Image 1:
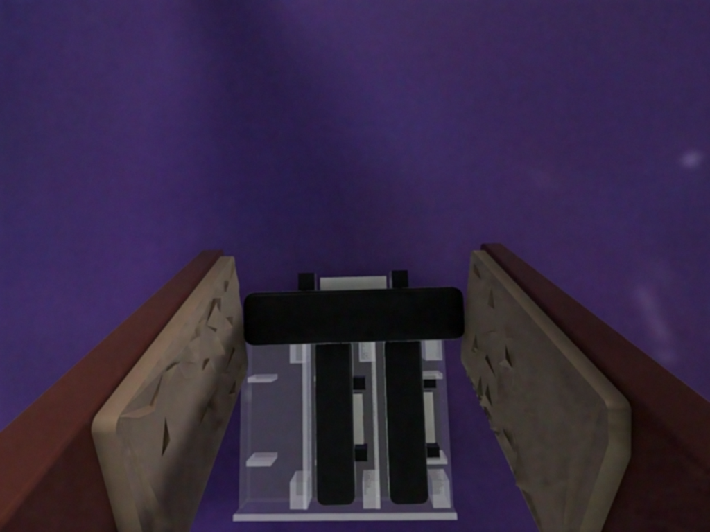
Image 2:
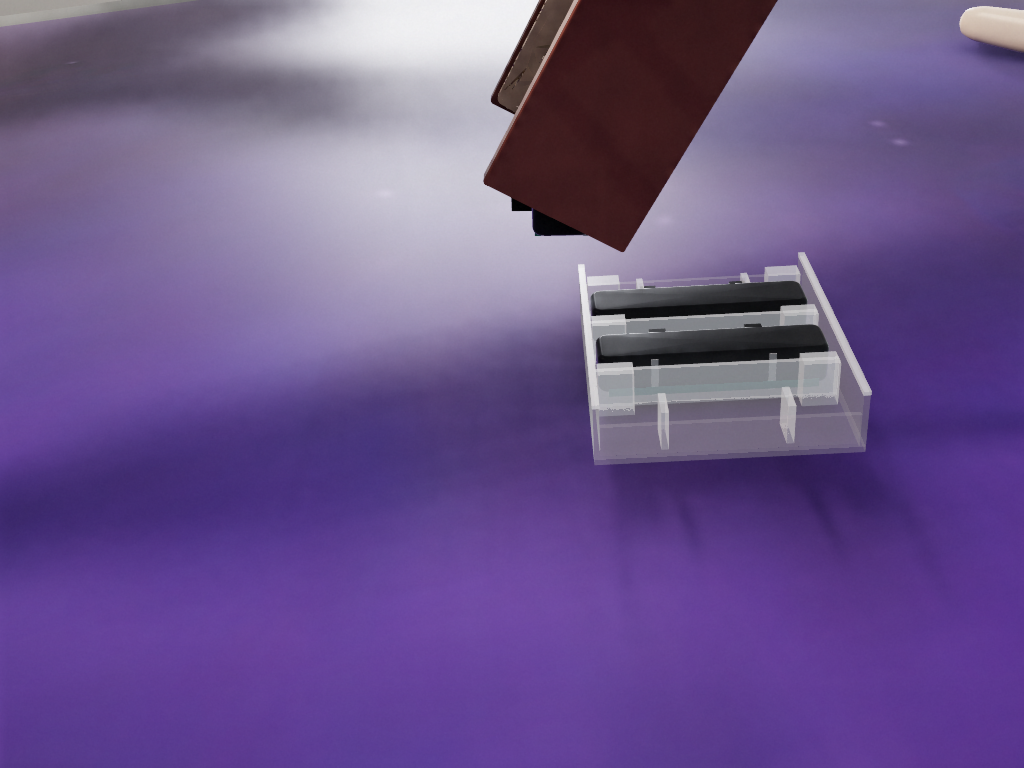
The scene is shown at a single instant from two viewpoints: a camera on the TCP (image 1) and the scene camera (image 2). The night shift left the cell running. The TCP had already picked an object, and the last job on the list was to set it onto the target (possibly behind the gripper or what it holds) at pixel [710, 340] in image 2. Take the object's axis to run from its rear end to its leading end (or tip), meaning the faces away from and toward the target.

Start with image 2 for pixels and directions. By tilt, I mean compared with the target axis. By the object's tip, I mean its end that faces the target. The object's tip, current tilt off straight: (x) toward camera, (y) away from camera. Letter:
x
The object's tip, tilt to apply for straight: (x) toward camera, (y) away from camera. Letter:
y
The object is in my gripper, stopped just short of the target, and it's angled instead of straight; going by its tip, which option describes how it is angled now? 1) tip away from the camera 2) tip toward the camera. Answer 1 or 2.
2
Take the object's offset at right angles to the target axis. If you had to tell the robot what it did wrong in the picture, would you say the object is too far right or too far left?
I'd say it's too far left.
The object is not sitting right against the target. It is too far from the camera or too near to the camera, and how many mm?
Too far from the camera, by 4.7 mm.
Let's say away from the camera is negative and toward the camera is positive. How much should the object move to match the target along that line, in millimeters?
+4.7 mm
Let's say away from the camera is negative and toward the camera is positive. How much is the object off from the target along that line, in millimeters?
-4.7 mm
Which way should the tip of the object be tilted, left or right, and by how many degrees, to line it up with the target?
Right, 2 degrees
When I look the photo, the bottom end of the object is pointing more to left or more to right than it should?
left
